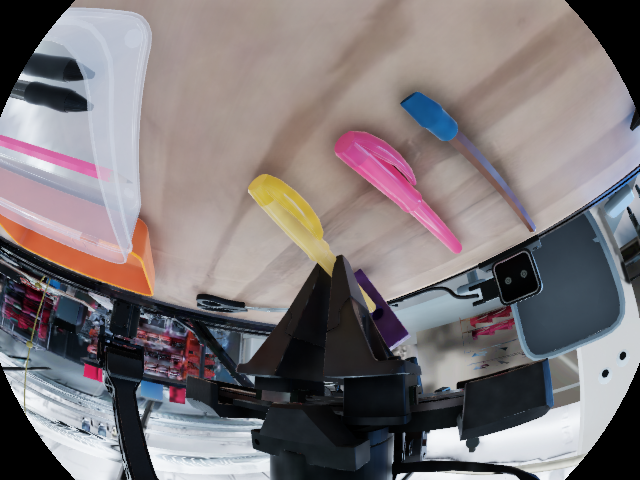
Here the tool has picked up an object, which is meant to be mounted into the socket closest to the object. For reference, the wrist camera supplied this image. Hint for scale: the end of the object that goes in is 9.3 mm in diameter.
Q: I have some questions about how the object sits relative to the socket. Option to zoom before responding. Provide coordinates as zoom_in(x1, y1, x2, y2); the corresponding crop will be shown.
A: zoom_in(310, 260, 410, 360)
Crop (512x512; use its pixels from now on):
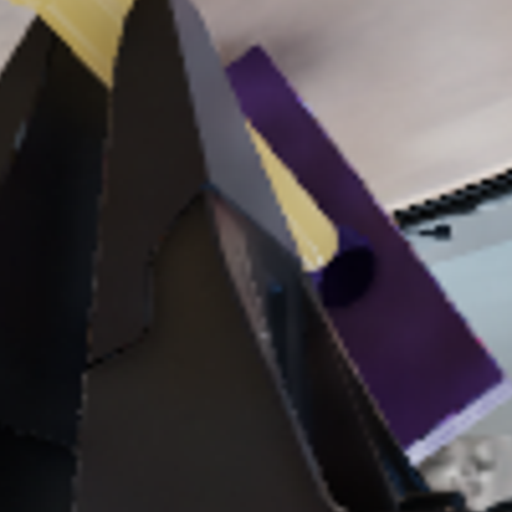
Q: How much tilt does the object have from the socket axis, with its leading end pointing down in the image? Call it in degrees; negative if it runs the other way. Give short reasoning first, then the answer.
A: Leading end at (312, 247)
50 mm back along its center line: (179, 101)
If it were straight, that would be at (210, 163)
The difference has a component of 68.9 px up in the image
At about 7.72 px/mm, that's 68.9 / 7.72 = 8.9 mm
Its tail end leans asin(8.9 / 50) = 10° that way, so its leading end points down in the image
Answer: 10
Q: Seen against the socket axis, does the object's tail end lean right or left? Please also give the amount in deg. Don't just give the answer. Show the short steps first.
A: Leading end at (312, 247)
50 mm back along its center line: (179, 101)
If it were straight, that would be at (210, 163)
The difference has a component of 30.8 px left
At about 7.83 px/mm, that's 30.8 / 7.83 = 3.9 mm
Its tail end leans asin(3.9 / 50) = 4° that way, so its leading end points right
Answer: 4° left
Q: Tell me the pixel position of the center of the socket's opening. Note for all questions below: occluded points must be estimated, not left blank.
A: (334, 266)
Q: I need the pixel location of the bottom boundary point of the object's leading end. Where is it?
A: (313, 273)
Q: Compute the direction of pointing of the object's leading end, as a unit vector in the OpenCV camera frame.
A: [0.50, 0.58, 0.64]
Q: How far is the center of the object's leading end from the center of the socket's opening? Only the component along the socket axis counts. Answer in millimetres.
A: Can't tell exactly from this far: roughly 1 to 22 mm. A closer look would settle it.
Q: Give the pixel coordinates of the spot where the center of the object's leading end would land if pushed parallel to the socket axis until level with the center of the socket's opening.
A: (322, 254)
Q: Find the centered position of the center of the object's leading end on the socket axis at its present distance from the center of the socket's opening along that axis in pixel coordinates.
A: (324, 259)
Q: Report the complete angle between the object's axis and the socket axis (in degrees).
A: 11
